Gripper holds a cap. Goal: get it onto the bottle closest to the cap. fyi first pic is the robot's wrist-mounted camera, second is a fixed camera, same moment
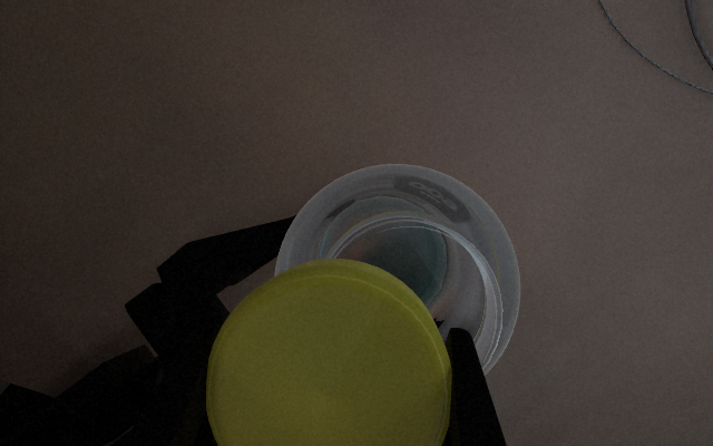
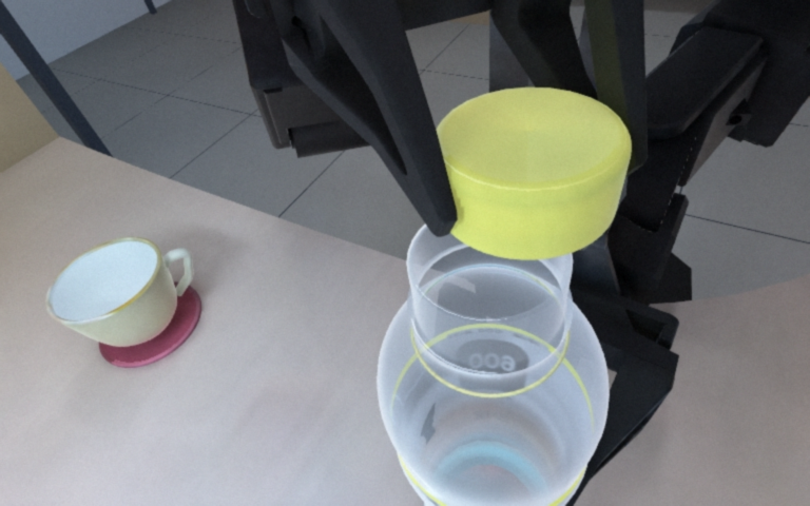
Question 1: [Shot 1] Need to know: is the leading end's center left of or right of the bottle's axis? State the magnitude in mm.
14.3 mm left
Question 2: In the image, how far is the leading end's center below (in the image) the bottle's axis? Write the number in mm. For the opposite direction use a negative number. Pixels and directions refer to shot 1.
9.8
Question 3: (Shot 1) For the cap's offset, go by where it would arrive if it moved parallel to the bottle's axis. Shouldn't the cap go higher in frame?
Yes
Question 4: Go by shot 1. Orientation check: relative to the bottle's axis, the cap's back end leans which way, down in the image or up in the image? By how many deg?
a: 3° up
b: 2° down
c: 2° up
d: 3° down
b
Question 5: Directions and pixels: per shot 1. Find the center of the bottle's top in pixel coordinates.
[409, 312]
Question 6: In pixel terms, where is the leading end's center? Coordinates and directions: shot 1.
[335, 366]
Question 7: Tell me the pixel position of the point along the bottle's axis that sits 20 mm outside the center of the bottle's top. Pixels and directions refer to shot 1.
[416, 330]
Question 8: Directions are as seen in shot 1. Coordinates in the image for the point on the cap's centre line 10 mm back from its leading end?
[331, 380]
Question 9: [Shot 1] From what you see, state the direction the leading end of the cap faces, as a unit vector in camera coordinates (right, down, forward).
[0.04, -0.02, 1.00]
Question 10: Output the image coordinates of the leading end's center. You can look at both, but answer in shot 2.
[522, 197]
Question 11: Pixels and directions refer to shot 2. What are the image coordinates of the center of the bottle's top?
[487, 255]
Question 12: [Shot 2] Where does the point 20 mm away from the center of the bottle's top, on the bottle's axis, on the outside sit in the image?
[487, 187]
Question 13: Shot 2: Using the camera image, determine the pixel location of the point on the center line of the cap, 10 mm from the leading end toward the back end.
[525, 163]
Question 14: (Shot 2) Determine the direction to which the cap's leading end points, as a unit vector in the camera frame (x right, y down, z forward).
[0.12, 0.69, 0.71]
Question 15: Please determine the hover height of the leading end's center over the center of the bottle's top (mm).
3.6
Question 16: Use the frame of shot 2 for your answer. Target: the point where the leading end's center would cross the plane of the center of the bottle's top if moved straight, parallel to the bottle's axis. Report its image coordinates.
[521, 208]
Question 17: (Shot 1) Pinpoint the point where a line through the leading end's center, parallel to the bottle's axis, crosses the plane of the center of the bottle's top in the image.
[336, 362]
